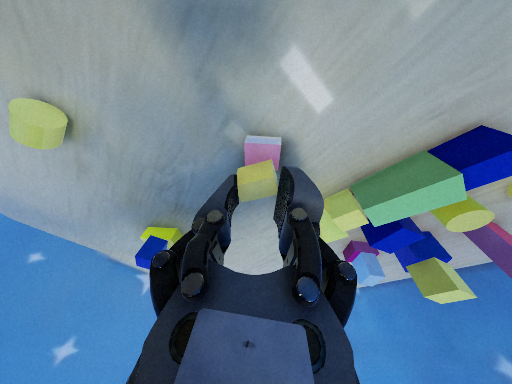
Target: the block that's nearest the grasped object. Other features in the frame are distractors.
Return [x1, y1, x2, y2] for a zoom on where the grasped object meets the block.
[220, 120, 320, 220]
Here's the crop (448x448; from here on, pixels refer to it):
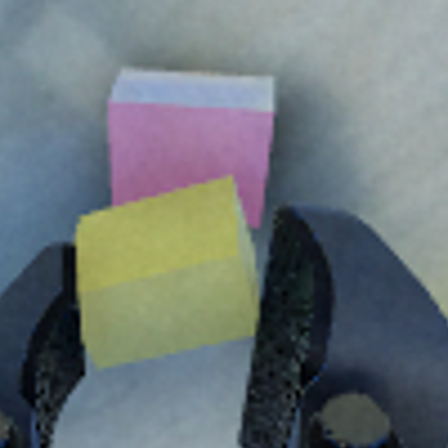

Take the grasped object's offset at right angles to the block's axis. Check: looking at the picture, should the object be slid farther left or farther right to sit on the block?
Farther right

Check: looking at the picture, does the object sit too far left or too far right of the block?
Too far left

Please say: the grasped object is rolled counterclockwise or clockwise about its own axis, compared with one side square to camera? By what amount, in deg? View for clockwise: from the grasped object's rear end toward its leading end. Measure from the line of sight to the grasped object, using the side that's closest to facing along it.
Counterclockwise, 21°

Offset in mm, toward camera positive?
-12.9 mm

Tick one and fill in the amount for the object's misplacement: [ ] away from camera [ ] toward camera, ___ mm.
Away from camera, 12.9 mm

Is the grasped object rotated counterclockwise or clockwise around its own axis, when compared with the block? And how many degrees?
Counterclockwise, 19°

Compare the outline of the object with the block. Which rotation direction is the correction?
Clockwise

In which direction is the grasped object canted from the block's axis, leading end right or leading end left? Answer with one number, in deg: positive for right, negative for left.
-4

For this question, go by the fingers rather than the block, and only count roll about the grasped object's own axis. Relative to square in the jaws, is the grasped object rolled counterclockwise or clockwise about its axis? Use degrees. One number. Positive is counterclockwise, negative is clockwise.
19
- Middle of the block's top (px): [187, 166]
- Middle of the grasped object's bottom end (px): [167, 232]
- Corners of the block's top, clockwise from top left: [107, 99], [275, 110], [260, 227], [111, 216]
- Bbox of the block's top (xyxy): [107, 99, 275, 227]
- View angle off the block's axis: 28°
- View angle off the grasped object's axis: 32°
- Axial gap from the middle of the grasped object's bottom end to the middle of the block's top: 0.36 cm
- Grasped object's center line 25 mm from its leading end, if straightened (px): [151, 313]
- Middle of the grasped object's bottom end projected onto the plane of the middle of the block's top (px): [170, 222]
